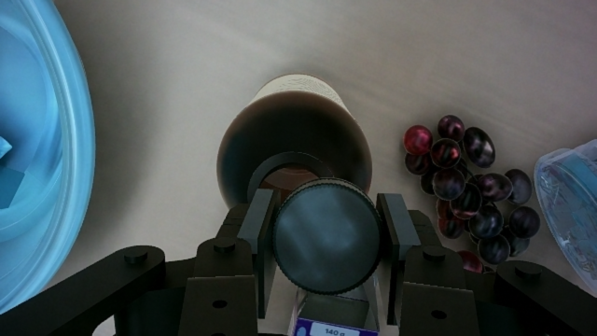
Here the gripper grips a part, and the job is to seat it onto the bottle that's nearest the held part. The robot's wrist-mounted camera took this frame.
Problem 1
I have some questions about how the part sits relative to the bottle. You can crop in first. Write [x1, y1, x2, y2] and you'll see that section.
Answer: [190, 70, 430, 310]
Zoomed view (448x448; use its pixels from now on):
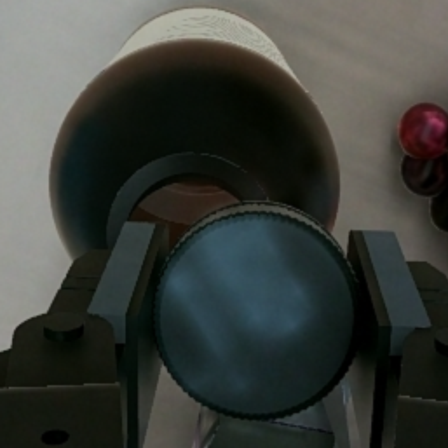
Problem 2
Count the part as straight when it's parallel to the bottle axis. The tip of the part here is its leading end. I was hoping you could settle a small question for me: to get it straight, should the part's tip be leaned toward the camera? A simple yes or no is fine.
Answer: Yes
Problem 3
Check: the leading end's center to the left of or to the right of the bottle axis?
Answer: right
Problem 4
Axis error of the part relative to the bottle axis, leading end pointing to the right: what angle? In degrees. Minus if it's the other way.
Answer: 2
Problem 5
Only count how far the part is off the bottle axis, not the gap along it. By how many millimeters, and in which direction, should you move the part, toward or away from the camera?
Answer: 1 mm toward the camera
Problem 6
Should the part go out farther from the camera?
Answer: No
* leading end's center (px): (256,298)
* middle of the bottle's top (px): (191,236)
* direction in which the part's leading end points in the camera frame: [0.06, -0.04, 1.00]
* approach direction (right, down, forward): [0.01, -0.25, 0.97]
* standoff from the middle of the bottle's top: 31 mm
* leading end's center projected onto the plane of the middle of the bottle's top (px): (248,238)
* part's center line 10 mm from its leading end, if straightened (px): (259,322)
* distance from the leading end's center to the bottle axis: 11 mm
